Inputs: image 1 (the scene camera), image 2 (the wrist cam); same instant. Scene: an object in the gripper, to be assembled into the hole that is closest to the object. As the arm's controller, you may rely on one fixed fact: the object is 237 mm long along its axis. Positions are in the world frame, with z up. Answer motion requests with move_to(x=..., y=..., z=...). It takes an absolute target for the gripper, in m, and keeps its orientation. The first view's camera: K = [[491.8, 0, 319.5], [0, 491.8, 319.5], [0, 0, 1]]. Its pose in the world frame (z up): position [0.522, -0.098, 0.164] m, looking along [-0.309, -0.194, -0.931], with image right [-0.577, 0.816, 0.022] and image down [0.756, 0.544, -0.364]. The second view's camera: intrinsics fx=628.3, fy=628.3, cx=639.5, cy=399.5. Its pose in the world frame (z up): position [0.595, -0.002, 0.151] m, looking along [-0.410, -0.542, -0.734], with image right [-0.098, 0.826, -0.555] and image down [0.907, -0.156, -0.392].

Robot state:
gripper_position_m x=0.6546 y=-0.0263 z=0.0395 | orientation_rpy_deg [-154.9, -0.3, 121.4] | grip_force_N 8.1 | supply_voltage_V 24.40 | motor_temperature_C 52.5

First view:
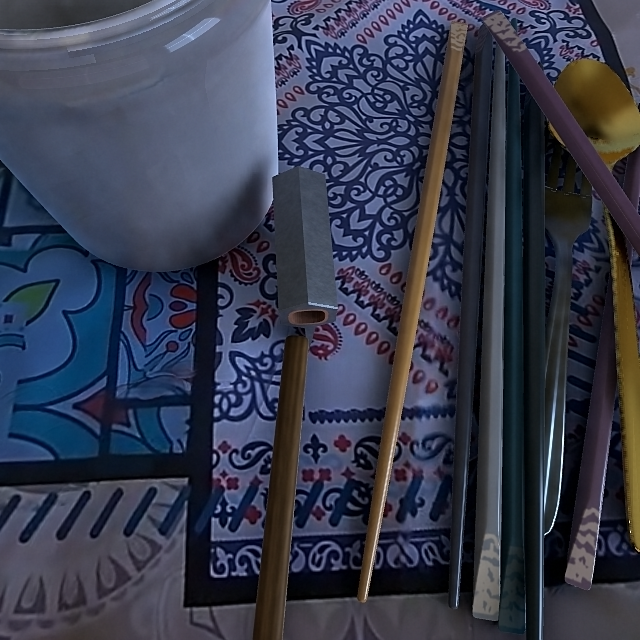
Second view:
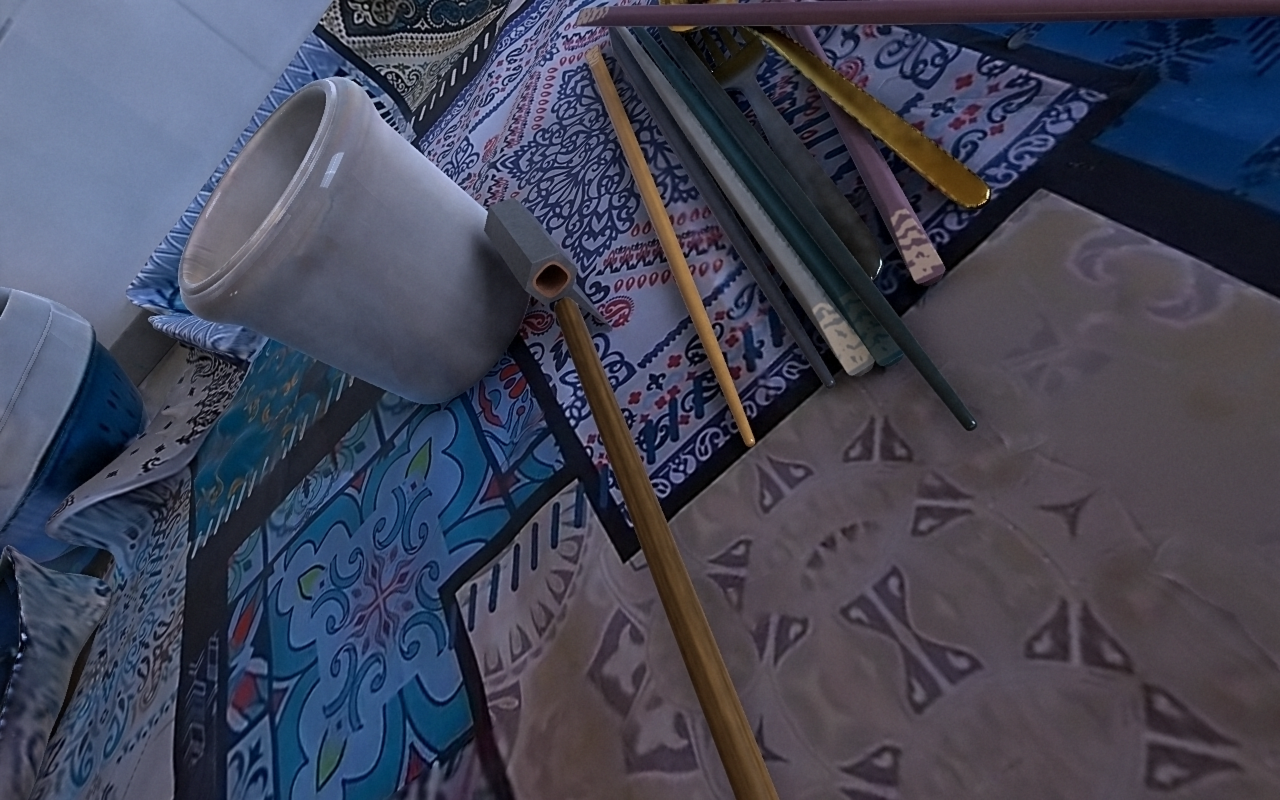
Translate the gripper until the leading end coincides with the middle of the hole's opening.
move_to(x=0.6497, y=-0.0258, z=0.0479)

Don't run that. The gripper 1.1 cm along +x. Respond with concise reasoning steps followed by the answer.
Now at x=0.6546 y=-0.0263 z=0.0395
Move by x=0.0110 y=0.0000 z=0.0000
x: 0.6546 + 0.0110 = 0.6656
y: -0.0263 + 0.0000 = -0.0263
z: 0.0395 + 0.0000 = 0.0395
Final answer: move_to(x=0.6656, y=-0.0263, z=0.0395)
